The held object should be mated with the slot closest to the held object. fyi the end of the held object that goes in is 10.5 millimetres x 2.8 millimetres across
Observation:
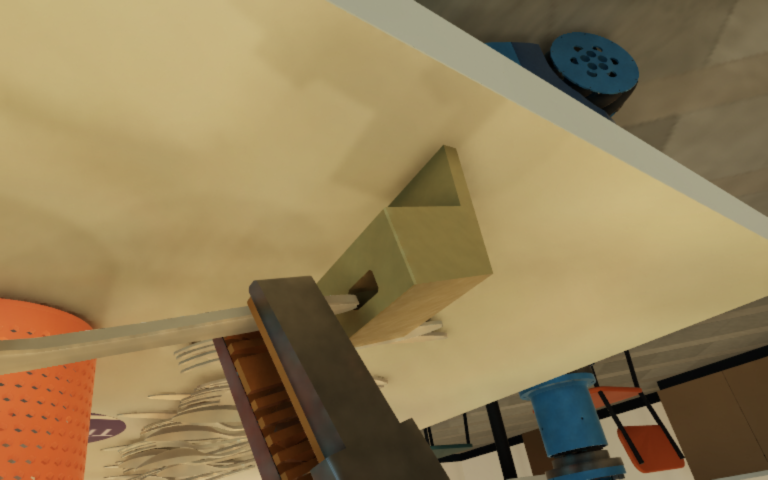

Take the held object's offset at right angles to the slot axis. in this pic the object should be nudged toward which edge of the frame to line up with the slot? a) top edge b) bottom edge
a
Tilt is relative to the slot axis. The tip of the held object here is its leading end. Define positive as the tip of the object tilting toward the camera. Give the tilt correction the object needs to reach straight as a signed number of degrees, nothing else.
11.7
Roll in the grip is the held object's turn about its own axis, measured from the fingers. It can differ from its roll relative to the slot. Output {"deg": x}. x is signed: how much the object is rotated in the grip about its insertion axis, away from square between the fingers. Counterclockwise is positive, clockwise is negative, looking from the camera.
{"deg": -5.9}
